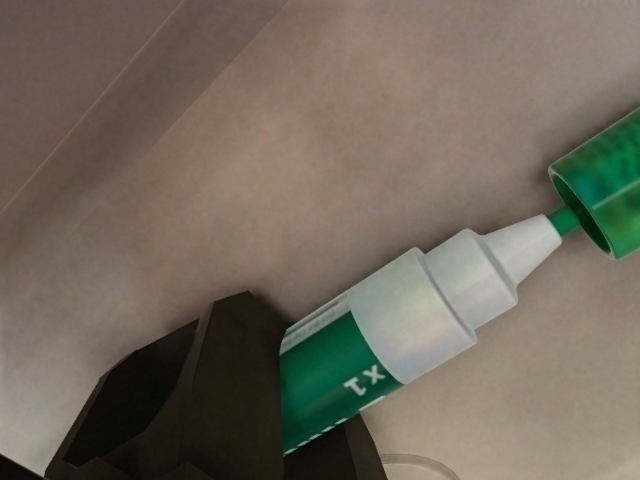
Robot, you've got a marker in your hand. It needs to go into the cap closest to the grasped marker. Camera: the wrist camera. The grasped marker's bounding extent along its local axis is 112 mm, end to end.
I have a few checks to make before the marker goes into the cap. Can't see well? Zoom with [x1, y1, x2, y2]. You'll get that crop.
[320, 60, 630, 370]
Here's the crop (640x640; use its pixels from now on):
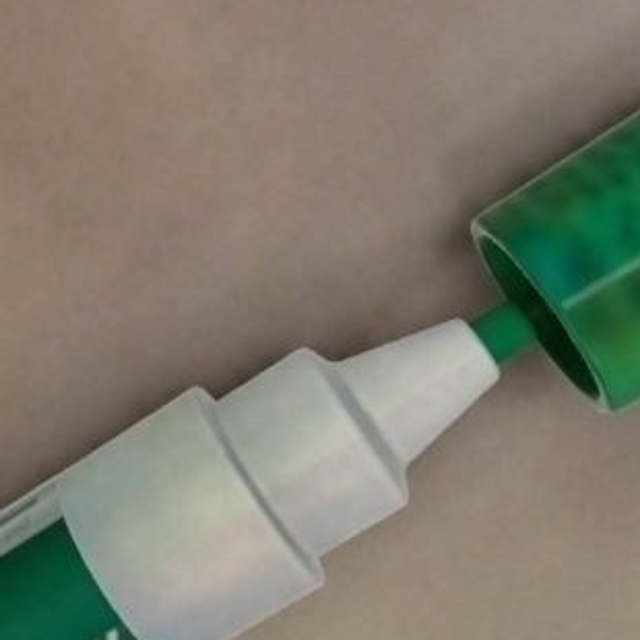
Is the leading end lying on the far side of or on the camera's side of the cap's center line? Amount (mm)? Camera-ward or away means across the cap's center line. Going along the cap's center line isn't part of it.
2.2 mm to the camera's side
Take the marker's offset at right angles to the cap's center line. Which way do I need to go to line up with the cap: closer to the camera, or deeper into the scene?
Deeper into the scene.
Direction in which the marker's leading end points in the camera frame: [0.80, -0.55, -0.23]
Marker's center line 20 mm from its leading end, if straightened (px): (281, 466)
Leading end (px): (525, 318)
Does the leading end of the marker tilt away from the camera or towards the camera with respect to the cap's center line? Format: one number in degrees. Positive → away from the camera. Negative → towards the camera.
0
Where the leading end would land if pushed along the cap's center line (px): (538, 310)
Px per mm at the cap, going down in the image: 14.2
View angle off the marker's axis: 82 degrees
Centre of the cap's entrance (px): (536, 317)
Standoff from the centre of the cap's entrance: 1.0 mm
